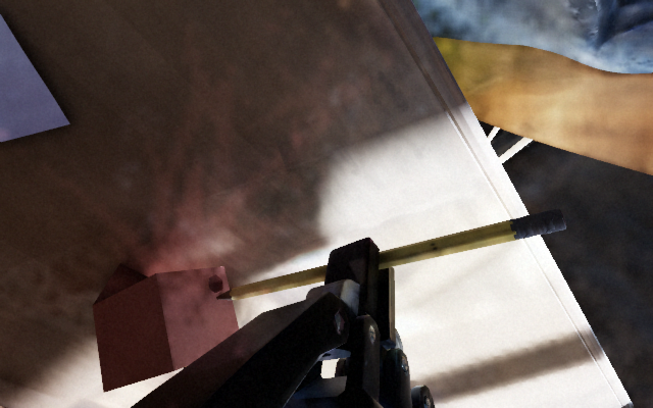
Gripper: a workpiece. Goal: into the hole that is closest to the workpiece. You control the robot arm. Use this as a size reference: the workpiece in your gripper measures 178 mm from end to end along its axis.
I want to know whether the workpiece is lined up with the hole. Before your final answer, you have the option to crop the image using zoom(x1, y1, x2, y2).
zoom(170, 240, 280, 350)
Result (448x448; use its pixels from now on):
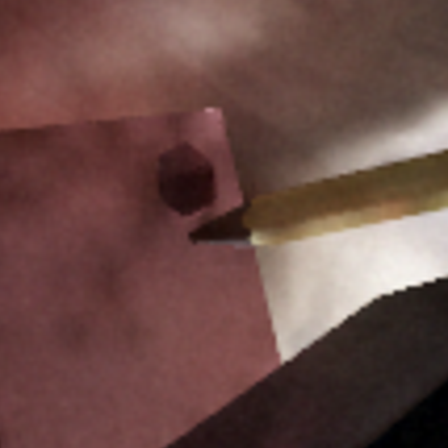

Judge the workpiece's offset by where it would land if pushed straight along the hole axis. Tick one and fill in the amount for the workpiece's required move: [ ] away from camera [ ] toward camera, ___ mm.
Away from camera, 4.4 mm

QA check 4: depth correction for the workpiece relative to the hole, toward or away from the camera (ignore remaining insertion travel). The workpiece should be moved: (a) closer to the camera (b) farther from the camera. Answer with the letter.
b

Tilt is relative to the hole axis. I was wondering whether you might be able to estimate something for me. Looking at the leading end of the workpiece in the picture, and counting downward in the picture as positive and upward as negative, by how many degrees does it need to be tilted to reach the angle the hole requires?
+6°

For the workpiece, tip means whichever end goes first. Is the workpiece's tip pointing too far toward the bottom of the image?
No

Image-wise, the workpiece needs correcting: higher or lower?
Higher

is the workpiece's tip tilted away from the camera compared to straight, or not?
yes

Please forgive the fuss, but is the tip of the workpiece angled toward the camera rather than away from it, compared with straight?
No
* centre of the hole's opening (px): (187, 180)
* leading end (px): (192, 237)
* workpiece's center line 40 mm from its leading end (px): (385, 192)
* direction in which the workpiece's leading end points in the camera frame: [-0.81, 0.29, 0.51]
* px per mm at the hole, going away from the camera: 5.1
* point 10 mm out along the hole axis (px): (233, 160)
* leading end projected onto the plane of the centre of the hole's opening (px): (185, 240)
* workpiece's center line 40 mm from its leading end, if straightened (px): (397, 153)
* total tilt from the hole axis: 9°
